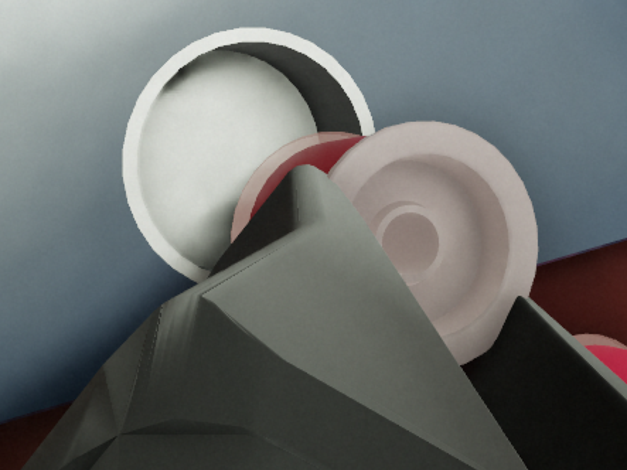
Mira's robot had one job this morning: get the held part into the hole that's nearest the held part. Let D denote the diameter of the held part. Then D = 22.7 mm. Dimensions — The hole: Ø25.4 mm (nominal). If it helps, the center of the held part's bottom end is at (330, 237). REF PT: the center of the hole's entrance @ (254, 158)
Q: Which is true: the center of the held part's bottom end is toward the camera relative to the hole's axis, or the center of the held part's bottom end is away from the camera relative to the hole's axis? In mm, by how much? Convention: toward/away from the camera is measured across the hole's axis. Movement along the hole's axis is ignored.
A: away, 9.3 mm

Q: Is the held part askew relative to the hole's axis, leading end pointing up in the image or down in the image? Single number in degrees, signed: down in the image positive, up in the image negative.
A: +2

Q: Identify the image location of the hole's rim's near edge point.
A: (137, 144)

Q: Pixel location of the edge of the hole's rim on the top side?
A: (269, 42)

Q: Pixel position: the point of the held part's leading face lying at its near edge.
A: (229, 226)

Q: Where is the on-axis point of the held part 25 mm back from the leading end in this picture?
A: (417, 244)

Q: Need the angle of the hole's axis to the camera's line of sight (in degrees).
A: 16 degrees

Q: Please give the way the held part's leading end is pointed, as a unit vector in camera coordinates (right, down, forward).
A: [-0.38, 0.15, 0.91]

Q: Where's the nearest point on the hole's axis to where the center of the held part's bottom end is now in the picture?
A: (258, 158)

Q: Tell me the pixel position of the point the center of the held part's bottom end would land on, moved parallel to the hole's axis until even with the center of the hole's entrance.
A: (326, 236)
